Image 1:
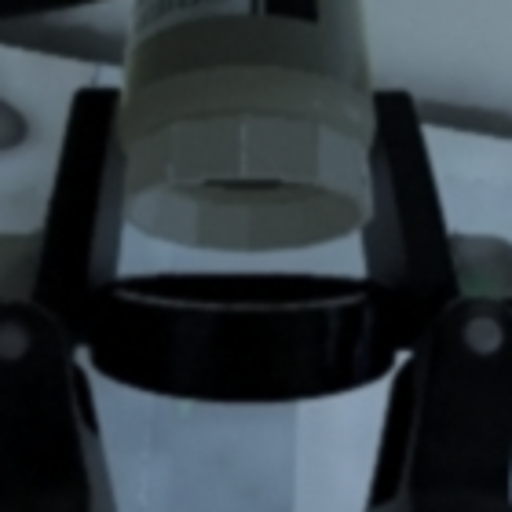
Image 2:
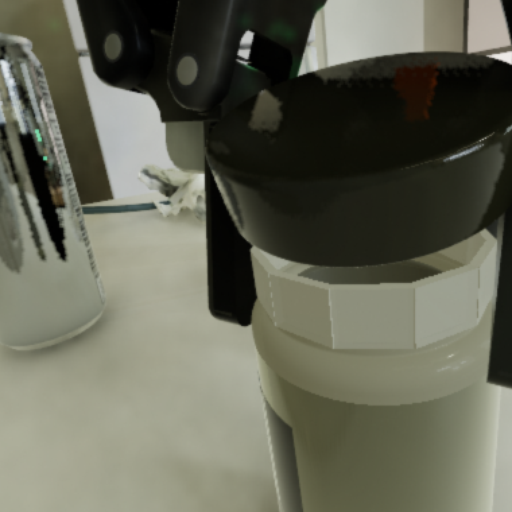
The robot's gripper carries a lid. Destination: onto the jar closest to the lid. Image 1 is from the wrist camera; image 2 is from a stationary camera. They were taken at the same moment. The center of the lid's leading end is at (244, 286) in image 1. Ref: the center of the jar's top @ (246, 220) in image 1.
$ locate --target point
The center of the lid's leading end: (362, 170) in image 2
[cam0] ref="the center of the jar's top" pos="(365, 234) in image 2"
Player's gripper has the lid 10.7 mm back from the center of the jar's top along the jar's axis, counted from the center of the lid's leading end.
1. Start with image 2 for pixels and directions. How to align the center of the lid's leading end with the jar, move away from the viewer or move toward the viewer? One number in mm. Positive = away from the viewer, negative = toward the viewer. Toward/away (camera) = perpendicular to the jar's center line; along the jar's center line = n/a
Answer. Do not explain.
-0.6
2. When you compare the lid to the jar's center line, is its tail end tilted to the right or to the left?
Left
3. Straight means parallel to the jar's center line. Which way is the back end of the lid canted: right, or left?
It's canted left.
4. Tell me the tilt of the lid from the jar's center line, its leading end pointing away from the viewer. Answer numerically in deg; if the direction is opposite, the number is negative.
18.6
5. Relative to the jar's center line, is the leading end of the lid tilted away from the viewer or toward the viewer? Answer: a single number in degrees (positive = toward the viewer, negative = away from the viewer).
-18.6
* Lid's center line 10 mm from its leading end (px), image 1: (242, 351)
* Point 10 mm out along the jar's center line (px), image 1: (245, 283)
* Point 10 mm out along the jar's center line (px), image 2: (362, 175)
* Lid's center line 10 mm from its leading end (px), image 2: (354, 111)
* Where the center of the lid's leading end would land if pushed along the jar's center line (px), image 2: (366, 233)
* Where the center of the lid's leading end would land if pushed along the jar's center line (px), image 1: (245, 219)
